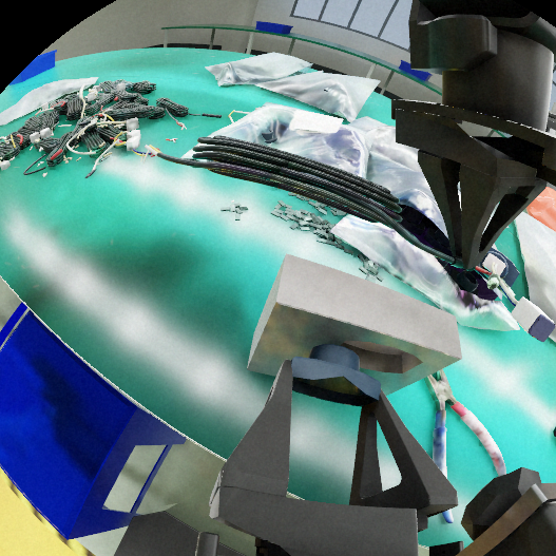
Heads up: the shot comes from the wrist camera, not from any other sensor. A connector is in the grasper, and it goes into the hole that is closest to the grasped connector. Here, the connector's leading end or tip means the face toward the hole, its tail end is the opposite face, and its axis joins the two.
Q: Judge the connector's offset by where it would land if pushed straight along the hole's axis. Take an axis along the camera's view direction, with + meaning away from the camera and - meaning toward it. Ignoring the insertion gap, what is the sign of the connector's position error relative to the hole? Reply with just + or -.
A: -
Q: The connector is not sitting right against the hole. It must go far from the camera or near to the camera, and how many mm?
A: Far from the camera, by 15.4 mm.
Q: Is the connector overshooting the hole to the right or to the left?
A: left
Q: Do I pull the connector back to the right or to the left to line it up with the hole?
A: right
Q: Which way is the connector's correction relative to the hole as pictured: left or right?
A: Right
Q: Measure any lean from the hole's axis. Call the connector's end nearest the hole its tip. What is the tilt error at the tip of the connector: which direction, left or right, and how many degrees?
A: Right, 5°
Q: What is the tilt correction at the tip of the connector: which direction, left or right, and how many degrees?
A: Left, 5°
